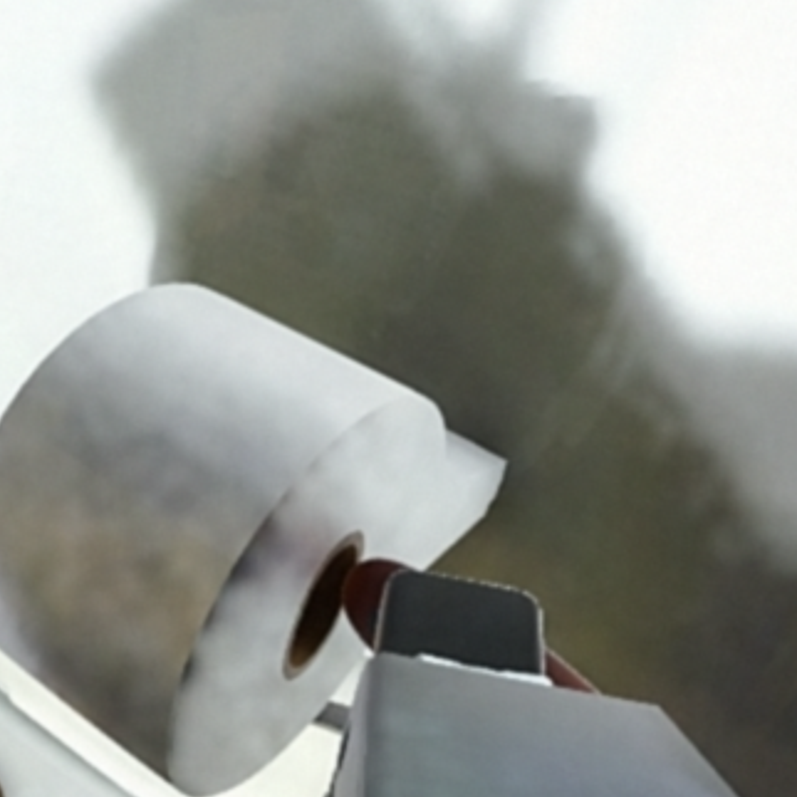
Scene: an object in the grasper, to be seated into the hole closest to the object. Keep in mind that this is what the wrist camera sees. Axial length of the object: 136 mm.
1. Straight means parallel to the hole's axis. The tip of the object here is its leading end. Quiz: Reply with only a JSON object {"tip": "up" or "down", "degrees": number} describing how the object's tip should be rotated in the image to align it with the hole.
{"tip": "down", "degrees": 5}
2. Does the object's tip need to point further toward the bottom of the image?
Yes
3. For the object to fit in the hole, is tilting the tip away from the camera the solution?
No
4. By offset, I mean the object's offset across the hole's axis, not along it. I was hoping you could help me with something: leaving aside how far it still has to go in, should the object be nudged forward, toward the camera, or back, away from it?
back
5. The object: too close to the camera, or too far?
Too close
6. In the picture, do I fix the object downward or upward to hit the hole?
Fix it downward in the picture.
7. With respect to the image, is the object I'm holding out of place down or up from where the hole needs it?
up
